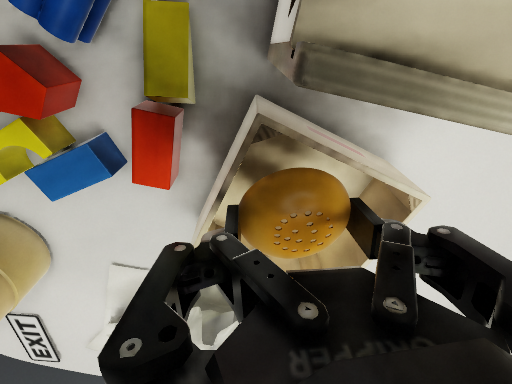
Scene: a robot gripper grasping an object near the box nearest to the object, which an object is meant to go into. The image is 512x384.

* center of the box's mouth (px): (299, 234)
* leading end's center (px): (292, 213)
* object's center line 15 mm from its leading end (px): (296, 230)
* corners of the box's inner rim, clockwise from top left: (262, 123), (421, 201), (323, 306), (192, 263)
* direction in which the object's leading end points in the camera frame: [-0.06, -0.63, 0.77]
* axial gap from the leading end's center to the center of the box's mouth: 8 mm
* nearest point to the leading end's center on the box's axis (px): (300, 241)
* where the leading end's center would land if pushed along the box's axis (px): (291, 207)
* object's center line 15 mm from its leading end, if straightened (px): (295, 227)
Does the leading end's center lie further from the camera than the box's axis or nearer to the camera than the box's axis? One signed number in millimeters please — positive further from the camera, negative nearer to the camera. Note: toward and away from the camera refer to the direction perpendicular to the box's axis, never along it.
-25
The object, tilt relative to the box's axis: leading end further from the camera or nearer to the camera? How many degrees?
10° nearer
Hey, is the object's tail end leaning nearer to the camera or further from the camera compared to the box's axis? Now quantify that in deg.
10° further
